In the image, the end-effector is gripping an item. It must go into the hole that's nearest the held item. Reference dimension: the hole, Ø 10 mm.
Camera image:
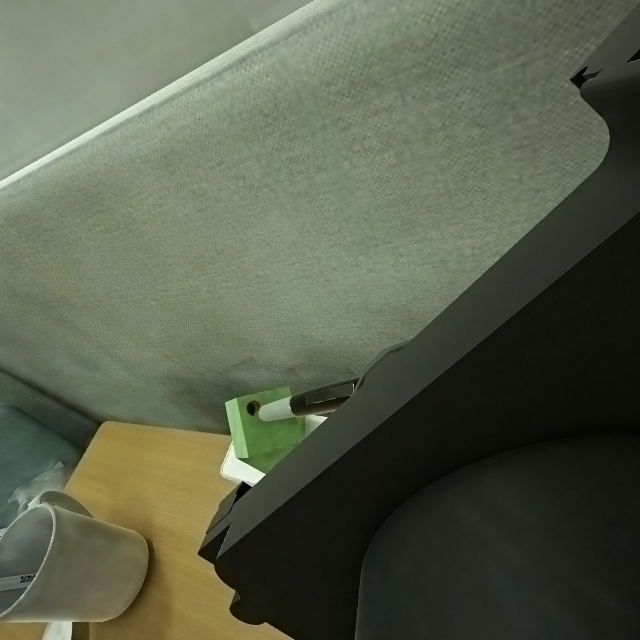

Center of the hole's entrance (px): [254, 408]
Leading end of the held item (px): [256, 415]
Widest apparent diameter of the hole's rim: 15 px
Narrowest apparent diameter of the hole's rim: 14 px
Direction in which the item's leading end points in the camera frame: [-0.48, 0.29, 0.83]
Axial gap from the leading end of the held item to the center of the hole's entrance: 2.5 mm
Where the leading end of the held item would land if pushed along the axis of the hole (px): [254, 415]
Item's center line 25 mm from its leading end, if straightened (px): [269, 411]

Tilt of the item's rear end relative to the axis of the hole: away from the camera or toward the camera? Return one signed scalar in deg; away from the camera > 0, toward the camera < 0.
0

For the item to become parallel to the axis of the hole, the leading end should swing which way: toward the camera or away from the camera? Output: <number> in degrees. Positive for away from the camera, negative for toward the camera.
0

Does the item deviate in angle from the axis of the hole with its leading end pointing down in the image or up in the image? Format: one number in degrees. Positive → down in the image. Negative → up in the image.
0
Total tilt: 1°
